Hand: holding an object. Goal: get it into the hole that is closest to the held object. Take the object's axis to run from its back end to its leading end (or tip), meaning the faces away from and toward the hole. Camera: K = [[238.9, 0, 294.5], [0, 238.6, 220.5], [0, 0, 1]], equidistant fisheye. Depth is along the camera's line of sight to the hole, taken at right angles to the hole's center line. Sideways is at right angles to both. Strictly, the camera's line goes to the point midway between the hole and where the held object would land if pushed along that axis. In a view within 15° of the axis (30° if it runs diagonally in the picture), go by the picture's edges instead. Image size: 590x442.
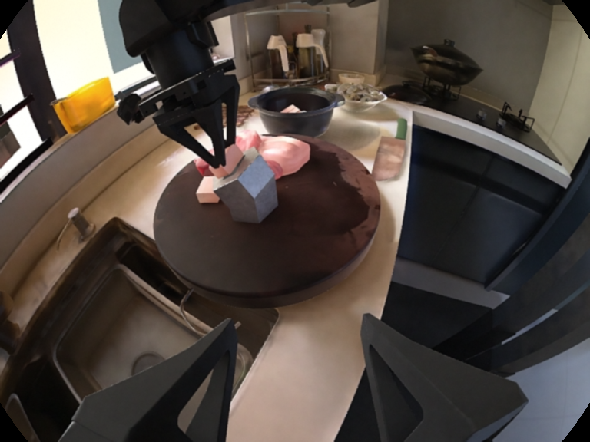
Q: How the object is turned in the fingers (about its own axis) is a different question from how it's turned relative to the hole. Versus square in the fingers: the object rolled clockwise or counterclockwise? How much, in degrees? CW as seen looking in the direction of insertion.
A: 9.9 deg clockwise
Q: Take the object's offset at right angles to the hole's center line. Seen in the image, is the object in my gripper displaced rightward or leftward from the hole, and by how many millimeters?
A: Leftward, 2.5 mm
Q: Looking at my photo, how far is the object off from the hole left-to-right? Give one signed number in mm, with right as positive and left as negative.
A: -2.5 mm
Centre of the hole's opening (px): (234, 166)
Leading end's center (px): (231, 167)
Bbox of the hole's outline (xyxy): [221, 154, 245, 180]
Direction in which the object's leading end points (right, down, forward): [0.49, 0.64, 0.59]
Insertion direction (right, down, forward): [0.50, 0.63, 0.60]
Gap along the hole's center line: 0.21 cm
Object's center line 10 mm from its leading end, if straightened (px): (226, 160)
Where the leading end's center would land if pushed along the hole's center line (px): (232, 168)
